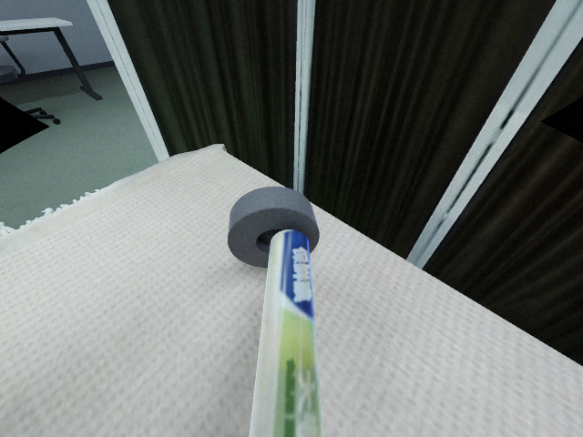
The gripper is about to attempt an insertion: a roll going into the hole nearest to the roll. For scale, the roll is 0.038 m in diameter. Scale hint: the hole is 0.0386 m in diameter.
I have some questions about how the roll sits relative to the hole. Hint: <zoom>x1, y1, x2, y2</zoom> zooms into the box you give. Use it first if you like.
<zoom>160, 140, 430, 410</zoom>
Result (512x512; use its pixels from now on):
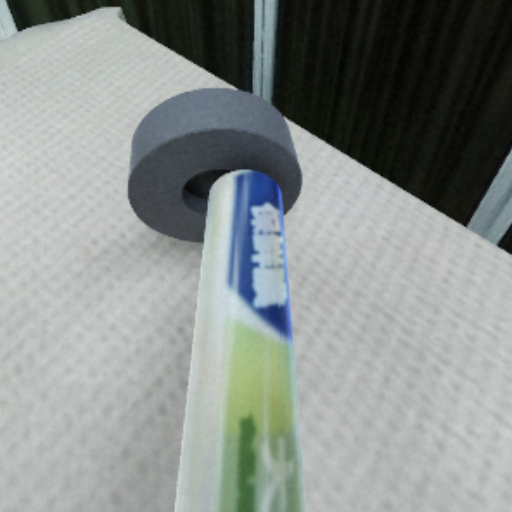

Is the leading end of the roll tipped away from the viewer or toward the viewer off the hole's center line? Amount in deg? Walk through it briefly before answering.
Leading end at x=245, y=195
50 mm back along its center line: x=244, y=273
If it were straight, that would be at x=258, y=281
The difference has a component of 8.1 px toward the viewer
At about 1.15 px/mm, that's 8.1 / 1.15 = 7.0 mm
Its rear end leans asin(7.0 / 50) = 8° that way, so its leading end points away from the viewer
So: away, 8°

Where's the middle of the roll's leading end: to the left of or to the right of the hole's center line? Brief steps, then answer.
Leading end at x=245, y=195, hole at x=217, y=193
Gap along the axis ≈ 9.1 mm
Pushed straight in, it lands at x=243, y=183
Its miss has a component of 27.5 px to the right
Scale that way ≈ 1.84 px/mm
Offset = 27.5 / 1.84 = 14.9 mm
So: right

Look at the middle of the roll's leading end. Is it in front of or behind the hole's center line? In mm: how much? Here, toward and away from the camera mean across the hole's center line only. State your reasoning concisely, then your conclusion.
Leading end at x=245, y=195, hole at x=217, y=193
Gap along the axis ≈ 9.1 mm
Pushed straight in, it lands at x=243, y=183
Its miss has a component of 7.1 px toward the viewer
Scale that way ≈ 1.2 px/mm
Offset = 7.1 / 1.2 = 5.9 mm
So: in front, 5.9 mm

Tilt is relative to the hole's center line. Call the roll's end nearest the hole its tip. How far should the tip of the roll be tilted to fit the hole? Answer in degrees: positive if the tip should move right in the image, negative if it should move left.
-7°

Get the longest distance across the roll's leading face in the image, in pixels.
72 px

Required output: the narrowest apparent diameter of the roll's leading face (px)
53 px

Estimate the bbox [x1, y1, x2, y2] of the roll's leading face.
[209, 168, 281, 221]

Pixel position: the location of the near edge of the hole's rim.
x=213, y=169

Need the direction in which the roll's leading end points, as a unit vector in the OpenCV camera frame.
[0.00, -0.60, 0.80]

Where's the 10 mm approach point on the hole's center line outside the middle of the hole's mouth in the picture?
x=218, y=207

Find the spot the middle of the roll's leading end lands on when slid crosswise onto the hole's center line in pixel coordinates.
x=218, y=206
